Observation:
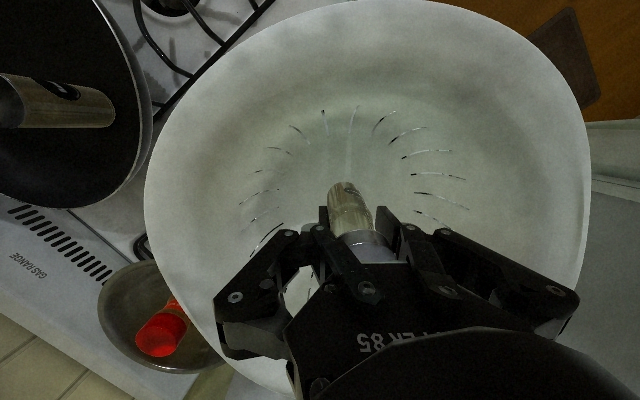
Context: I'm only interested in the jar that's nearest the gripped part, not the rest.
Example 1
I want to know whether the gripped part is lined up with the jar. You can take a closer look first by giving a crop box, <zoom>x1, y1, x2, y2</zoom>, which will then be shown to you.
<zoom>280, 200, 390, 310</zoom>
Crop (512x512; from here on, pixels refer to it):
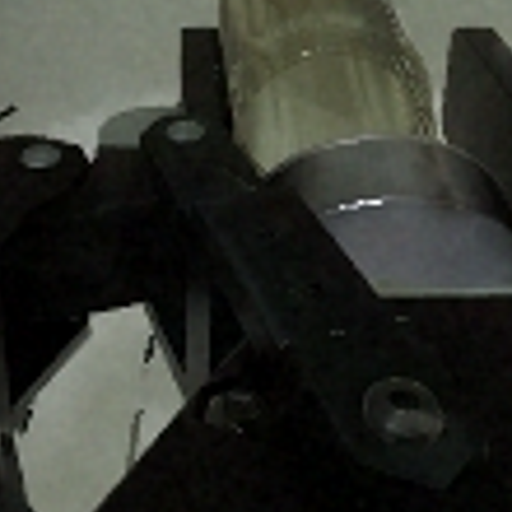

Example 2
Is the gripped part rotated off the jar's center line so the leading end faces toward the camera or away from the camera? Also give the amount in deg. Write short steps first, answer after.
If it were straight, the gripped part would be seen about 35° from end-on
It's seen about 47° from end-on
Its rear end leans 47 - 35 = 12° away from the camera, so its leading end points toward the camera
=> Toward, 12°
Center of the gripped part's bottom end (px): (365, 245)
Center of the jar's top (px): (333, 143)
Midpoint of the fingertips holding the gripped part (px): (329, 74)
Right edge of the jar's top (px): (437, 120)
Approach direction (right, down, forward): [0.03, -0.34, 0.94]
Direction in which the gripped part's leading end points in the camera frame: [-0.04, -0.52, 0.86]
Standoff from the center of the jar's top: 33.5 mm
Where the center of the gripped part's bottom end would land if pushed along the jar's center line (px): (339, 141)
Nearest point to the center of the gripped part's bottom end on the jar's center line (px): (358, 248)
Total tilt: 12°
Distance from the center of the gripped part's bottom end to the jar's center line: 1.2 mm
